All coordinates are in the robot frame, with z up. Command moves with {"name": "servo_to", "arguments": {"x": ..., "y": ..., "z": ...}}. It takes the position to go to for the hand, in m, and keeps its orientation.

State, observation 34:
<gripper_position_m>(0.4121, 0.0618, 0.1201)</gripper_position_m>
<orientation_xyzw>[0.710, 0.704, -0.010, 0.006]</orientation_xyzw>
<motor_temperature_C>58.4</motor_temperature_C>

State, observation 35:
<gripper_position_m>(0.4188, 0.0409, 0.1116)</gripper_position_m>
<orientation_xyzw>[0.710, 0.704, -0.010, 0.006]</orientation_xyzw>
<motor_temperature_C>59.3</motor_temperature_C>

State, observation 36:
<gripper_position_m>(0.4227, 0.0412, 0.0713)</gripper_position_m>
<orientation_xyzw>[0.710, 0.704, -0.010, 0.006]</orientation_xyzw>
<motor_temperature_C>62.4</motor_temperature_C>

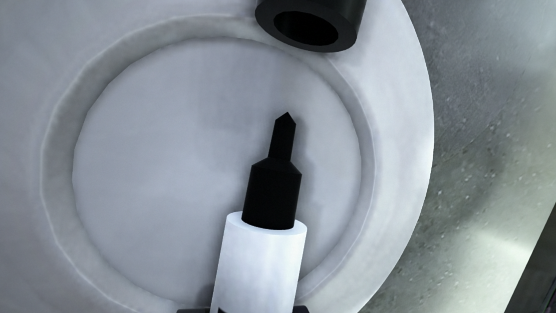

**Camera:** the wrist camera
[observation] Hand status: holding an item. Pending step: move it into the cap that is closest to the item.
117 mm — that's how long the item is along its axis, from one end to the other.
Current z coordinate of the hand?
0.0713 m
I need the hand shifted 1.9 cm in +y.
{"name": "servo_to", "arguments": {"x": 0.4227, "y": 0.0602, "z": 0.0713}}
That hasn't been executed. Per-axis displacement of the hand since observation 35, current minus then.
(0.0039, 0.0003, -0.0403)
